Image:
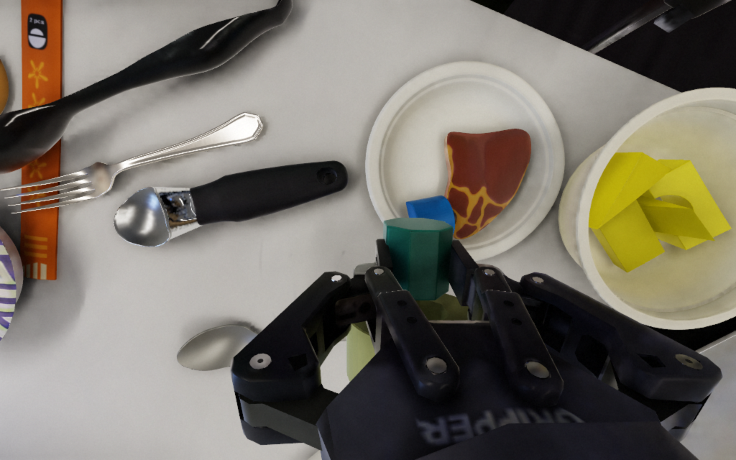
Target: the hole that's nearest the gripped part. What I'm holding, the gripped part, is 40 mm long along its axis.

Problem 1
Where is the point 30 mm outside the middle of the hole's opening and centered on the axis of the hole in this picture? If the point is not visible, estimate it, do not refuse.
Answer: (414, 262)

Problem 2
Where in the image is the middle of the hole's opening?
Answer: (412, 309)

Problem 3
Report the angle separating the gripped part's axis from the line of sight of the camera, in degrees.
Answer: 66

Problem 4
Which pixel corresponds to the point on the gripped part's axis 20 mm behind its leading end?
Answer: (415, 255)

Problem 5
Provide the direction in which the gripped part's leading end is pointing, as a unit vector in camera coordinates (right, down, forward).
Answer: [-0.01, 0.97, 0.22]

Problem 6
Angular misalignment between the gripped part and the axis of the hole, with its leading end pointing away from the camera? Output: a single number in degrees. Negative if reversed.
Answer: 5

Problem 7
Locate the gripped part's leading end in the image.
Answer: (414, 287)

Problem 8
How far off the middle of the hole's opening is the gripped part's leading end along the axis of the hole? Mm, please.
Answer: 14 mm

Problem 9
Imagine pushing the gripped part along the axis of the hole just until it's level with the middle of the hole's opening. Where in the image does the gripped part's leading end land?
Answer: (413, 309)

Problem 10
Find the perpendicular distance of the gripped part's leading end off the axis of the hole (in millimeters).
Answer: 1
